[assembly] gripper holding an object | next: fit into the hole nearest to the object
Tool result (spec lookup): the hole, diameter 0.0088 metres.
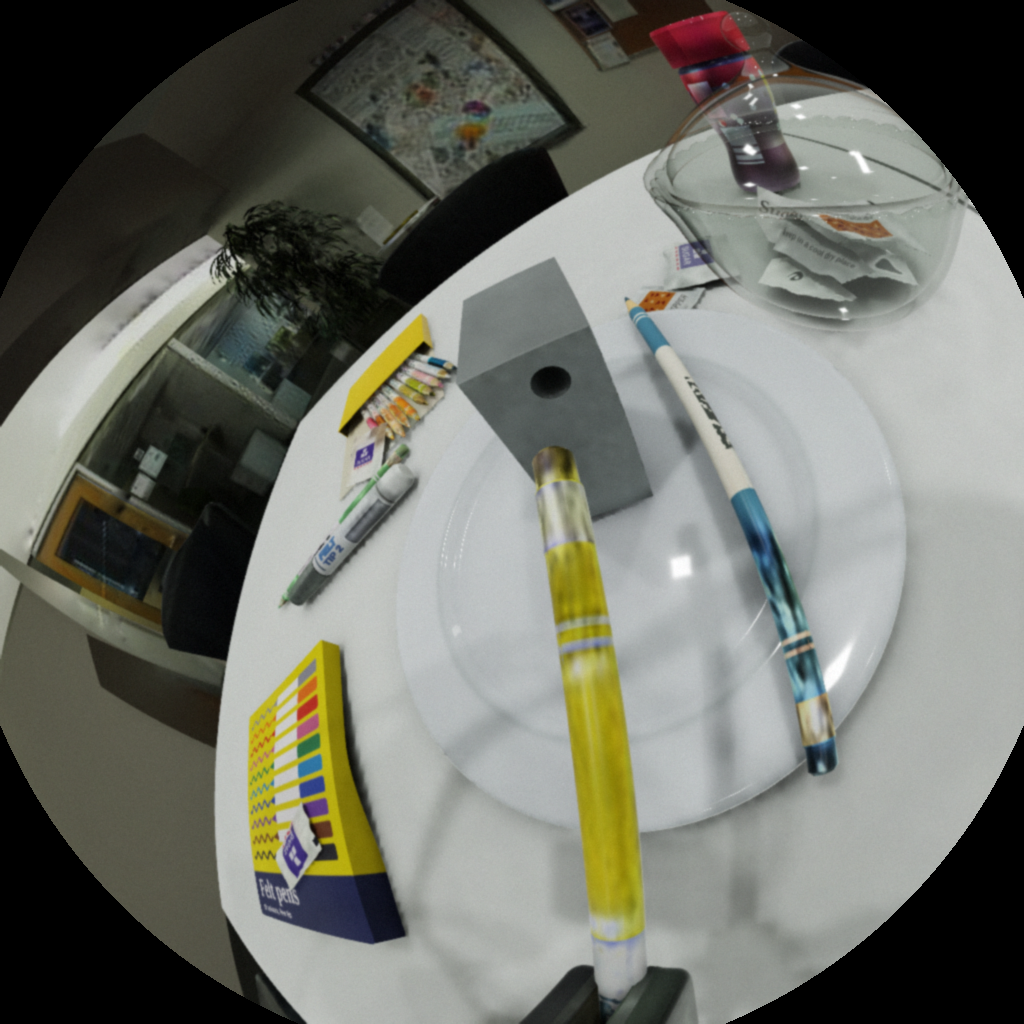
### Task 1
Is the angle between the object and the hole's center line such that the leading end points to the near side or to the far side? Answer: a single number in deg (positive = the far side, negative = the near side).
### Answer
-6.6
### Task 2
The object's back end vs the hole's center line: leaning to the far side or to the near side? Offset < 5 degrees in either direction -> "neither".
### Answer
Far side
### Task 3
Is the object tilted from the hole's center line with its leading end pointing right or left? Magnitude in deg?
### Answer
0.8 degrees left
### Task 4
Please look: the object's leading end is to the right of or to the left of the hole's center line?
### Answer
Left
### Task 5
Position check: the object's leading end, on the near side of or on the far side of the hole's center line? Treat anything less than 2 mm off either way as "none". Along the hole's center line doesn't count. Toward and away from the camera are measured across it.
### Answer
Near side
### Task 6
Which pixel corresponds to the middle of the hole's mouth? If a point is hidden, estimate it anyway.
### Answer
(550, 383)
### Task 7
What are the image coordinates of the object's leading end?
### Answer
(552, 455)
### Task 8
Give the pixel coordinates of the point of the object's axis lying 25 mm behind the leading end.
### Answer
(580, 609)
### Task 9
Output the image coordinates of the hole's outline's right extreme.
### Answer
(571, 379)
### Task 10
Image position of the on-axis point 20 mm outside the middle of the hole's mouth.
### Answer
(565, 448)
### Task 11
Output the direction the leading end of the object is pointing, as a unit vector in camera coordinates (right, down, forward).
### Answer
[-0.10, -0.88, 0.47]
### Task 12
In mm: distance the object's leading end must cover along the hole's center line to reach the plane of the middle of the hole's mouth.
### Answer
25.4 mm
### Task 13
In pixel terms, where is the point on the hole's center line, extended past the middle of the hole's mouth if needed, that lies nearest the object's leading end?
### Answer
(570, 471)
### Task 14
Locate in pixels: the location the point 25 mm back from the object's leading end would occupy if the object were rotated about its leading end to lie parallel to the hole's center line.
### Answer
(576, 603)
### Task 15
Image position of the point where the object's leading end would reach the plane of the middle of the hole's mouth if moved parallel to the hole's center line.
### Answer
(535, 367)
